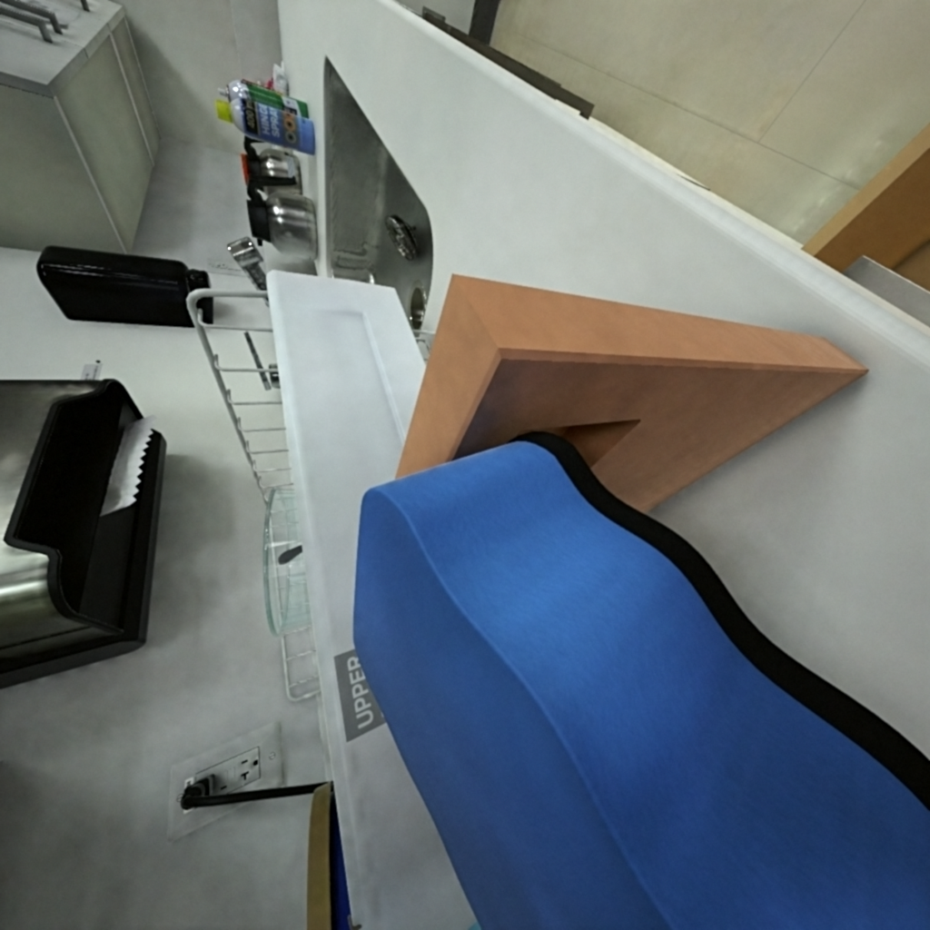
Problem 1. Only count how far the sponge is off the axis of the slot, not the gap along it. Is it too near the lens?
Yes
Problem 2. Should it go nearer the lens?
No
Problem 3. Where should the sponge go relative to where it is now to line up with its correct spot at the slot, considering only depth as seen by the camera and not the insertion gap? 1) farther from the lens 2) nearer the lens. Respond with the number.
1
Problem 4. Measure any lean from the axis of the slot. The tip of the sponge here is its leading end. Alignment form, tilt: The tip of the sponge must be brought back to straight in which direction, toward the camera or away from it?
The tip must be brought back 2° toward the camera.
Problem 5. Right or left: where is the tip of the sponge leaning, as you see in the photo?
left
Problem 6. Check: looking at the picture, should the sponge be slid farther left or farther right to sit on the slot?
Farther right
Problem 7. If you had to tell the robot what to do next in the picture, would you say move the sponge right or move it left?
I'd say move it right.
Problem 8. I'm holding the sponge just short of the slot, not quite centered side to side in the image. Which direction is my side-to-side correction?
Rightward.
